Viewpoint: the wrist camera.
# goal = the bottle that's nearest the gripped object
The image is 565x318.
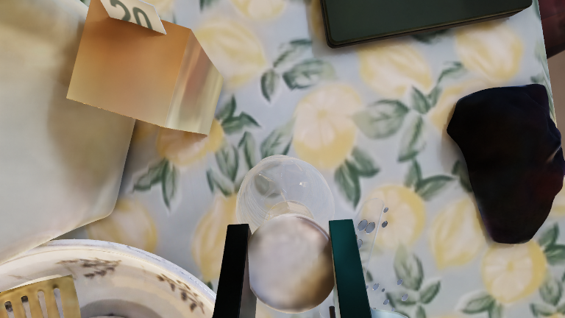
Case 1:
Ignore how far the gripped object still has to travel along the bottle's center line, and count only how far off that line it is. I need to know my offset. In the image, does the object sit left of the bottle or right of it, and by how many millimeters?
Left of it, 1 mm
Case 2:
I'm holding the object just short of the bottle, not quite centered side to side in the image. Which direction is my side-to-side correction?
Rightward.
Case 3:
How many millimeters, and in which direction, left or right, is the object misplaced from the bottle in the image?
1 mm, left
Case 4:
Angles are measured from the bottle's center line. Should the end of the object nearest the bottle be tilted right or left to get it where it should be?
left
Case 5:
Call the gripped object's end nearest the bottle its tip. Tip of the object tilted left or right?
Right
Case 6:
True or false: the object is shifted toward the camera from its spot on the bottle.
True
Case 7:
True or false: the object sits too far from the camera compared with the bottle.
False
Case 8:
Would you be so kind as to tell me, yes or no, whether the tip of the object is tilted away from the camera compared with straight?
Yes
